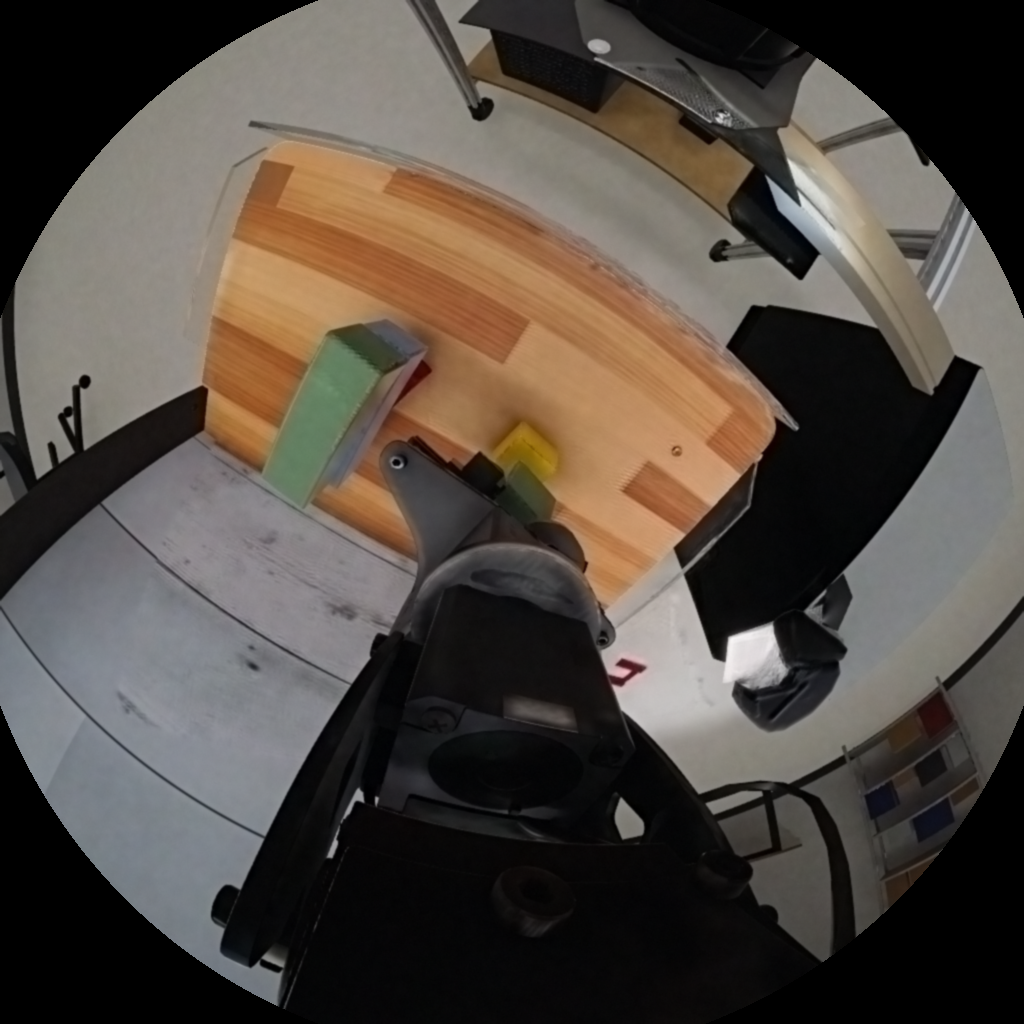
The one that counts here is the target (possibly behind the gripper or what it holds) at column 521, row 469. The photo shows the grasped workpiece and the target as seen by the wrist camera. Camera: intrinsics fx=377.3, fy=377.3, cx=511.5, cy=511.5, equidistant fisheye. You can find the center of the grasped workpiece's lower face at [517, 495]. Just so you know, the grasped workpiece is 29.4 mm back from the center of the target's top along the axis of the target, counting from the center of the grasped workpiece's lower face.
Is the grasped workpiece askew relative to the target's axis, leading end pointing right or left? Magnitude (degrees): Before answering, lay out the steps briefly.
Leading end at [517, 495]
10 mm back along its center line: [513, 504]
If it were straight, that would be at [516, 505]
The difference has a component of 3.2 px left
At about 2.09 px/mm, that's 3.2 / 2.09 = 1.5 mm
Its tail end leans asin(1.5 / 10) = 9° that way, so its leading end points right
So: 9 degrees right

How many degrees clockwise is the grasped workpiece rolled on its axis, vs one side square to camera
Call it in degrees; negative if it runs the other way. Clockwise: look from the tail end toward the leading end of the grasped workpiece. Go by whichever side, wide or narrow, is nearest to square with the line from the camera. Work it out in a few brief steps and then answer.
Across its leading end, its midline runs from [498, 474] to [536, 515]
Square to the camera, that would run from [492, 482] to [543, 507]
So it's rolled about 24° clockwise
So: +24

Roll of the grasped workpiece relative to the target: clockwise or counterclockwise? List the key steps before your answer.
Across its leading end, its midline runs from [498, 474] to [536, 515]
Matched to the target, that would run from [497, 475] to [538, 514]
So it's rolled about 5° clockwise
So: clockwise

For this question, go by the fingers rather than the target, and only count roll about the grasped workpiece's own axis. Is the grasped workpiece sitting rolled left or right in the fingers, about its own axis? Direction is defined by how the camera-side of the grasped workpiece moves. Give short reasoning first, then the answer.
Across its leading end, its midline runs from [498, 474] to [536, 515]
Square in the fingers, that would run from [497, 475] to [538, 514]
So it's rolled about 5° right
So: right

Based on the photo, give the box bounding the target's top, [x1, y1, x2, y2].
[485, 435, 558, 501]

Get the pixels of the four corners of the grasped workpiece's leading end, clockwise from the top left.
[478, 489], [520, 457], [558, 500], [515, 529]

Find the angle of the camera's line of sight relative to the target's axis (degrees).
27

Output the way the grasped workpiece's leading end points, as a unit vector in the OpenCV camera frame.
[0.24, -0.49, 0.84]

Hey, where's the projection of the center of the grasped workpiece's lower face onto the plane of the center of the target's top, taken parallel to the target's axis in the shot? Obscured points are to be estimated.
[522, 469]

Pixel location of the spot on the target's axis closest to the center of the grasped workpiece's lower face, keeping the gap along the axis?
[517, 495]
